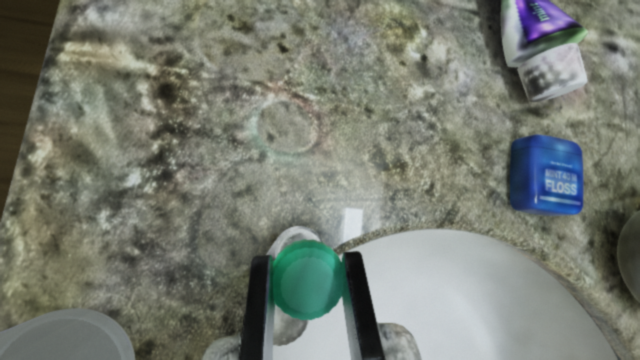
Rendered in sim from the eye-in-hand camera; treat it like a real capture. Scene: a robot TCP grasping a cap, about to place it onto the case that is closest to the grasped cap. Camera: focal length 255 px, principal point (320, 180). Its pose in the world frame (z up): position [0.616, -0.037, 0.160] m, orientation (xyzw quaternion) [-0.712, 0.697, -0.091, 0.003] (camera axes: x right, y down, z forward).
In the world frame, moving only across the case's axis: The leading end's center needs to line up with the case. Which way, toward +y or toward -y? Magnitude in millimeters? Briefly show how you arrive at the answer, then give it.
Move to the right ≈ -1.8 mm, along [0.01, -1.00, 0.00]
Move toward the bottom of the picture ≈ -4.6 mm, along [-1.00, -0.01, 0.00]
y: -1.8 × -1.0 + -4.6 × -0.01 = 1.8 mm
Answer: +y, 1.8 mm
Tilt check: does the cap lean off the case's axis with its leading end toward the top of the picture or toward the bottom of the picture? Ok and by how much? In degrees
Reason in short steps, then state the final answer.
Leading end at (307, 275)
10 mm back along its center line: (308, 284)
If it were straight, that would be at (308, 281)
The difference has a component of 3.0 px toward the bottom of the picture
At about 2.64 px/mm, that's 3.0 / 2.64 = 1.1 mm
Its back end leans asin(1.1 / 10) = 6° that way, so its leading end points toward the top of the picture
Answer: Up, 6°
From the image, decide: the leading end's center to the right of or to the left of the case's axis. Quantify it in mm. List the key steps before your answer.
Leading end at (307, 275), case at (299, 254)
Gap along the axis ≈ 30.0 mm
Pushed straight on, it lands at (302, 262)
Its miss has a component of 3.3 px to the right
Scale that way ≈ 1.82 px/mm
Offset = 3.3 / 1.82 = 1.8 mm
Answer: Right, 1.8 mm
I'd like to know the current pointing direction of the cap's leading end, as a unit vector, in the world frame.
[0.12, -0.02, -0.99]
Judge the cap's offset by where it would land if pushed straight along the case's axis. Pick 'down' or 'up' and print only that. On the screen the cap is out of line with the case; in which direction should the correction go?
up
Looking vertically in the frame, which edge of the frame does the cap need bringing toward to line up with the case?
The top edge
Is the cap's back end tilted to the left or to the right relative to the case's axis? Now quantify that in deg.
Left, 1°
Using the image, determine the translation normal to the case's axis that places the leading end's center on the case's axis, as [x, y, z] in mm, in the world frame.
[4.6, 1.9, 0.0]
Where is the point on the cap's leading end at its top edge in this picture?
(307, 238)
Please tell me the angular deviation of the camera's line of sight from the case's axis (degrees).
9°
